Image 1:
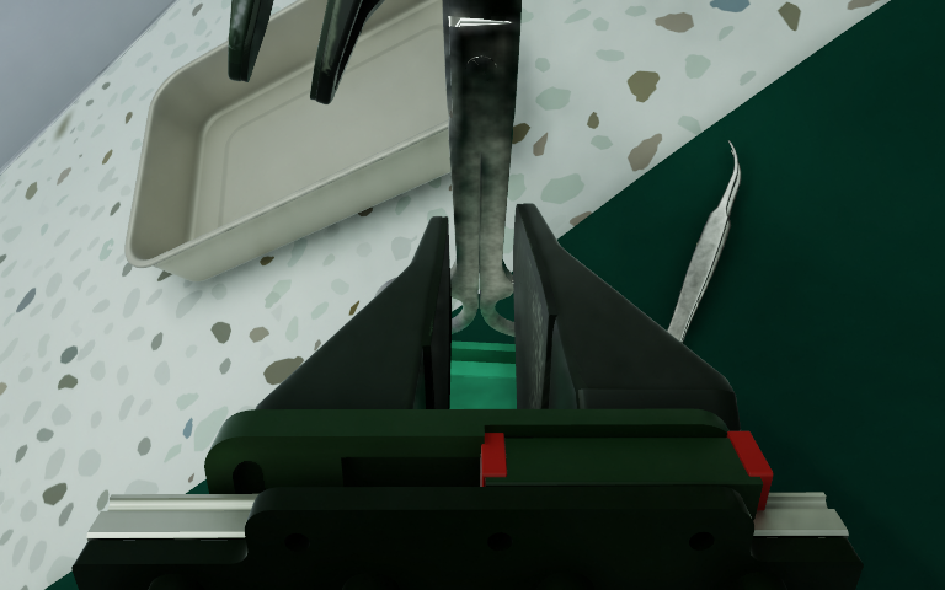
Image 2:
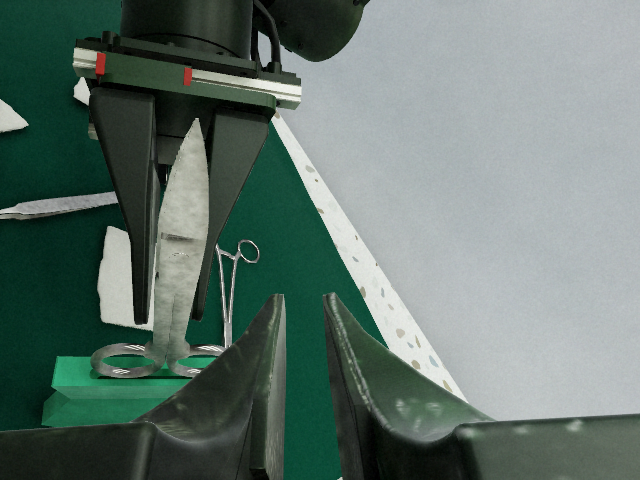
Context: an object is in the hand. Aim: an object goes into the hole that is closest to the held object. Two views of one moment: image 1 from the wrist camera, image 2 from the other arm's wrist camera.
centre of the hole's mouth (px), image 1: [485, 356]
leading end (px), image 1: [479, 334]
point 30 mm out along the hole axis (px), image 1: [493, 280]
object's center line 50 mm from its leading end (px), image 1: [479, 219]
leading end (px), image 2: [163, 374]
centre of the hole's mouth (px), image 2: [159, 373]
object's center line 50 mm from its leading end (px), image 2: [171, 321]
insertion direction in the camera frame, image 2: [-0.26, 0.42, 0.87]
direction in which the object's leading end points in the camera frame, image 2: [-0.30, 0.58, 0.76]
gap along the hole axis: 7 mm
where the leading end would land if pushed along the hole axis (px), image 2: [164, 377]
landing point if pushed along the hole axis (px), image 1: [477, 351]
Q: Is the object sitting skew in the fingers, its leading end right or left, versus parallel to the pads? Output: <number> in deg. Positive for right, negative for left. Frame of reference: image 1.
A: 1
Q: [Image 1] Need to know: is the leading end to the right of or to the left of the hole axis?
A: left
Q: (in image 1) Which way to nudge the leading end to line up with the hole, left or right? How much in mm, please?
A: right, 2 mm
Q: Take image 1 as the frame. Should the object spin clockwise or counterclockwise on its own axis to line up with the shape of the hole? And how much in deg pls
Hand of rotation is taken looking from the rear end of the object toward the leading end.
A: clockwise, 1°
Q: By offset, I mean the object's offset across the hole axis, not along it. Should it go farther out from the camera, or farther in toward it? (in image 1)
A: Farther in toward the camera, 1 mm.
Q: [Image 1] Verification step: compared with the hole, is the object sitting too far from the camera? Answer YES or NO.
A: YES
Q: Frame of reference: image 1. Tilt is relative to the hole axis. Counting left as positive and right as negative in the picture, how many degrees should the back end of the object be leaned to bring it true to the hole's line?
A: -2°
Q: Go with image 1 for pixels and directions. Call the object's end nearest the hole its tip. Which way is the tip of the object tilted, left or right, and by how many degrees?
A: Right, 2 degrees
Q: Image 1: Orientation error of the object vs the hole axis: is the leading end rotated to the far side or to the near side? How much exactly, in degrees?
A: far side, 11°
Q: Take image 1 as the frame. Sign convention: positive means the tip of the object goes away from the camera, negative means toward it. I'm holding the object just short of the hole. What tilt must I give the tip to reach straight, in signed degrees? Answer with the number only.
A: -11
